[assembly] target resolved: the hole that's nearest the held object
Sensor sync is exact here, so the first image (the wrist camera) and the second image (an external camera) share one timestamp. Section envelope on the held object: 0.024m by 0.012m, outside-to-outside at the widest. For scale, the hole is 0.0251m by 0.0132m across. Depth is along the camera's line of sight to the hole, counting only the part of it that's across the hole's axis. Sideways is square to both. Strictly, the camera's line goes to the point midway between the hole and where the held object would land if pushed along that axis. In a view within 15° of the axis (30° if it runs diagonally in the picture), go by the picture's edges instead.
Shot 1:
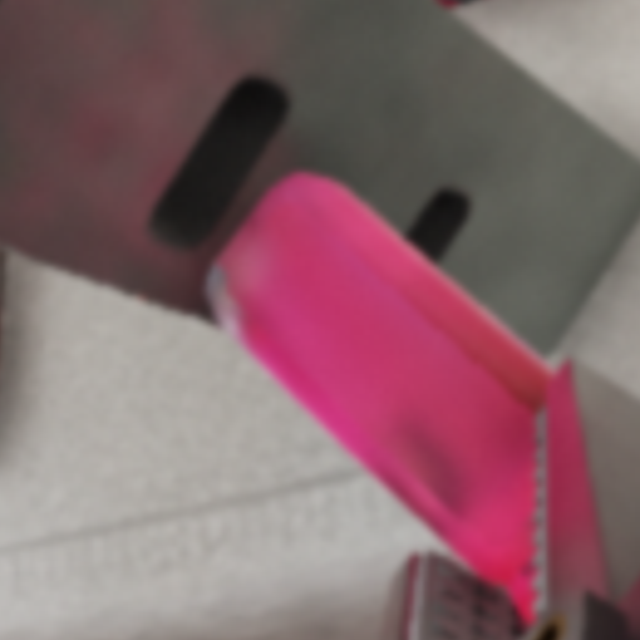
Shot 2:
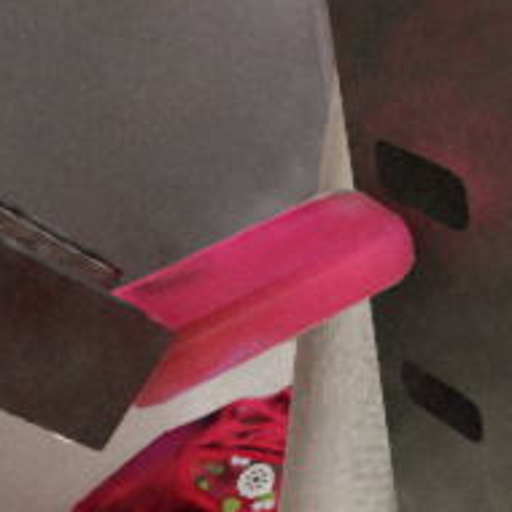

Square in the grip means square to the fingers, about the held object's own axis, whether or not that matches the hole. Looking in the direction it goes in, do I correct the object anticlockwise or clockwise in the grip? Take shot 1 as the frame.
anticlockwise
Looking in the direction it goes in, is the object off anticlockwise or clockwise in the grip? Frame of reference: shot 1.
clockwise
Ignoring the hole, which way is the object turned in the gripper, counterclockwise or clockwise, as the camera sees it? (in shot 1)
It's turned clockwise in the gripper.
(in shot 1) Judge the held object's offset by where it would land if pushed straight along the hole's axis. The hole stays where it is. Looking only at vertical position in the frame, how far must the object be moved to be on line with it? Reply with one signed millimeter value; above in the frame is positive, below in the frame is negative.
+4 mm
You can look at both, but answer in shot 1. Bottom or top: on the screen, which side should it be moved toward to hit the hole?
top
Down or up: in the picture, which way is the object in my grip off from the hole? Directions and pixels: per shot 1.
down
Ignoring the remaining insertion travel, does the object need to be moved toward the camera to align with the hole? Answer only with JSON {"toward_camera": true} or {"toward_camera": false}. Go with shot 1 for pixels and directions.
{"toward_camera": true}
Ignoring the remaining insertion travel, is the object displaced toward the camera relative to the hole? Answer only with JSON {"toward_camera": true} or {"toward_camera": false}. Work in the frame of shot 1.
{"toward_camera": false}
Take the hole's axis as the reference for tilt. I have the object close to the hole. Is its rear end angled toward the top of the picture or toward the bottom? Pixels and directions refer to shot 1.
Bottom
